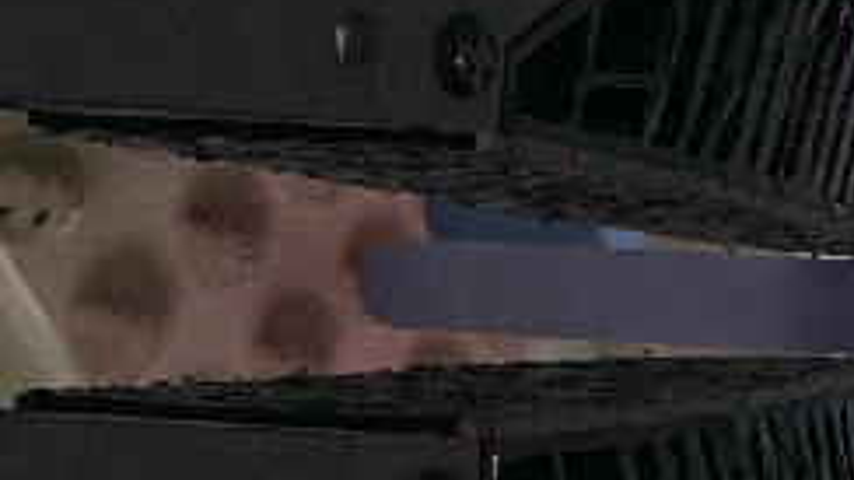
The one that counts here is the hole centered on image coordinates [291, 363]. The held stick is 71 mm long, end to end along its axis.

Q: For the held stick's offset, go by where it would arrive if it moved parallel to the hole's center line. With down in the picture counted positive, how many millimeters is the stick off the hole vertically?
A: -7.9 mm

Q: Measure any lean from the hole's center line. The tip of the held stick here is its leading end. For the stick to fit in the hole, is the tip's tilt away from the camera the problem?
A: Yes

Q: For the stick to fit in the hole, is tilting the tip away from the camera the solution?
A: No

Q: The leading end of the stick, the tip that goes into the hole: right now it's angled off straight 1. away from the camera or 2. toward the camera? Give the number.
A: 1

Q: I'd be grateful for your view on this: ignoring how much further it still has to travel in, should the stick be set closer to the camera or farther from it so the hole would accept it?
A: closer

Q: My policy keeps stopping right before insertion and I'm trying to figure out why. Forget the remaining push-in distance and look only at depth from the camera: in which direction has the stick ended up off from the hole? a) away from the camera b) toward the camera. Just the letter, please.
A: a
